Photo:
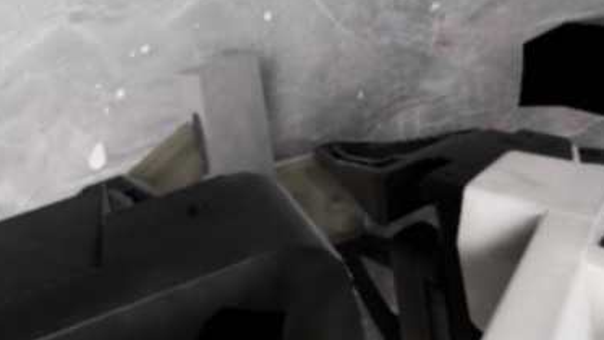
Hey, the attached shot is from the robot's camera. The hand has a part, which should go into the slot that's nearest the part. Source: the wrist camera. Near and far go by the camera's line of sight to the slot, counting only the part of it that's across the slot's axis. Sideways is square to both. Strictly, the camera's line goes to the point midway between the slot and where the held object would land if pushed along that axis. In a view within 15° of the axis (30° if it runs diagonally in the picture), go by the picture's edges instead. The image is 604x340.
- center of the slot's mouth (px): (200, 144)
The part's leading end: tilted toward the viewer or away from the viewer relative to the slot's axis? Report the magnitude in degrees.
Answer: away, 13.7 degrees
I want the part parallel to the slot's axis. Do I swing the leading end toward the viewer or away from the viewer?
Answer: toward
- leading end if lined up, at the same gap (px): (198, 145)
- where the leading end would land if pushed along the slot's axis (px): (200, 144)
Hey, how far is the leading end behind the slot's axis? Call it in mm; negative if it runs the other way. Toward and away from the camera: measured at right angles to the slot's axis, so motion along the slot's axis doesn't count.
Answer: 0.3
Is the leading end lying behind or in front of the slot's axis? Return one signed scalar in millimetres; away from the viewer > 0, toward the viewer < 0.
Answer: 0.3
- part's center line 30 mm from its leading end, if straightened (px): (136, 173)
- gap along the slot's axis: 1.4 mm
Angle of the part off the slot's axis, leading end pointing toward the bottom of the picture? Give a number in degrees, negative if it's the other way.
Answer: -13.8
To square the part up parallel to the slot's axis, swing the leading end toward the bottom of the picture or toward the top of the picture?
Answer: down
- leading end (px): (197, 145)
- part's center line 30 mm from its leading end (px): (155, 187)
